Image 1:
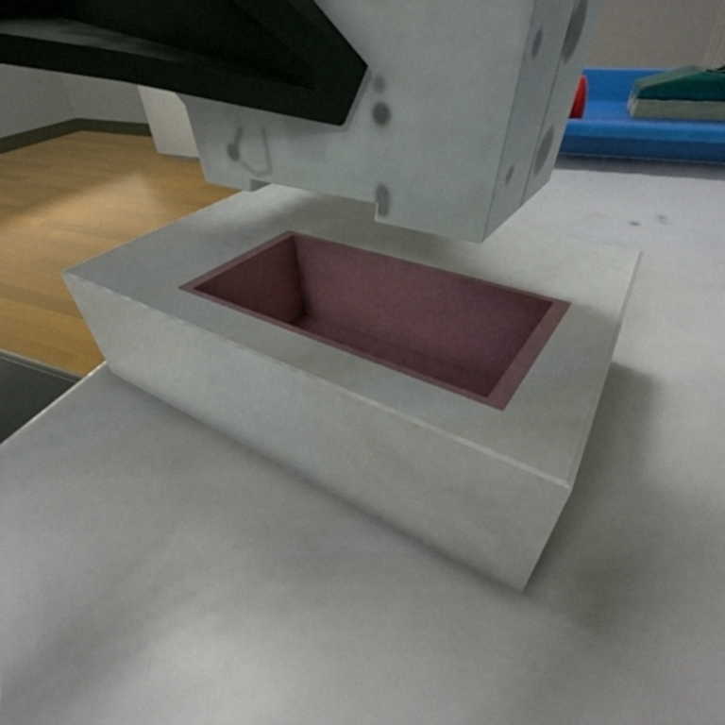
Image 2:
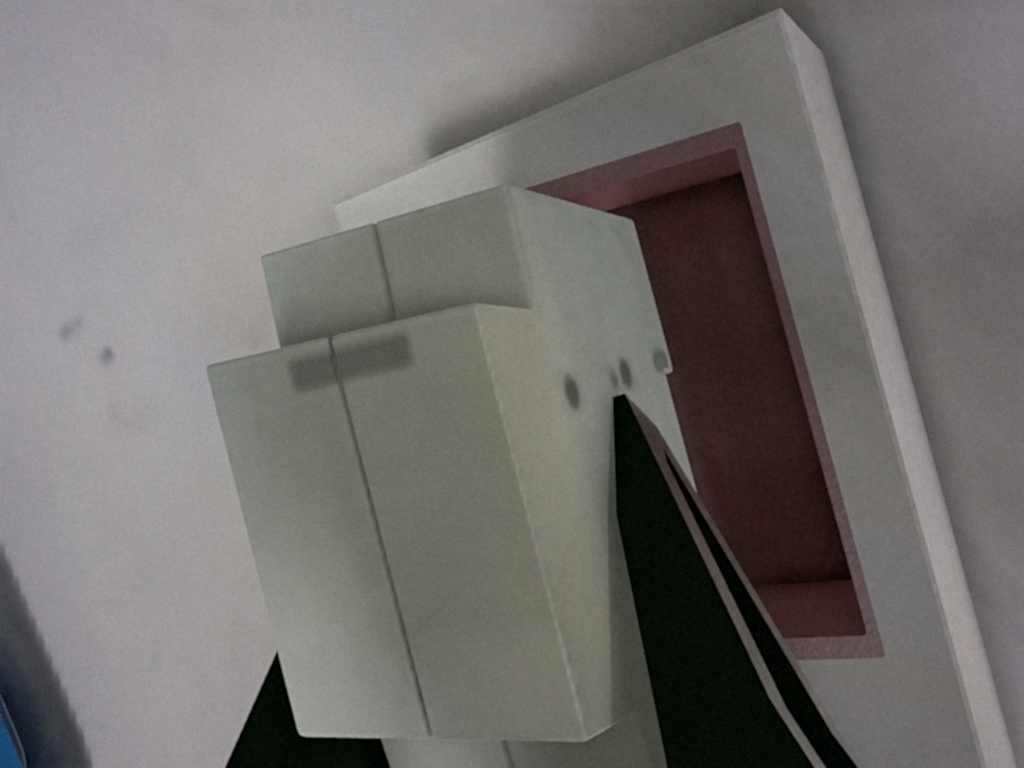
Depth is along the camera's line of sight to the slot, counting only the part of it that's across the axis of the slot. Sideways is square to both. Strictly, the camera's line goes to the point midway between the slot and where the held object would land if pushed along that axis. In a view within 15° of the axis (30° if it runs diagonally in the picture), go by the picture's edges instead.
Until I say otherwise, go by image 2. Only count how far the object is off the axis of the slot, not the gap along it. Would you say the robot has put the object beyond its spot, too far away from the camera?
Yes
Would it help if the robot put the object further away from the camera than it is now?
No
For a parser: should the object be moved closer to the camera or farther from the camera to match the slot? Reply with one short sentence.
It should be moved closer to the camera.
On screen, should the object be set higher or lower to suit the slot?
higher
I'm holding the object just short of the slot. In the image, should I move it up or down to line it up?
up
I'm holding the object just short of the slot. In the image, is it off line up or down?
down
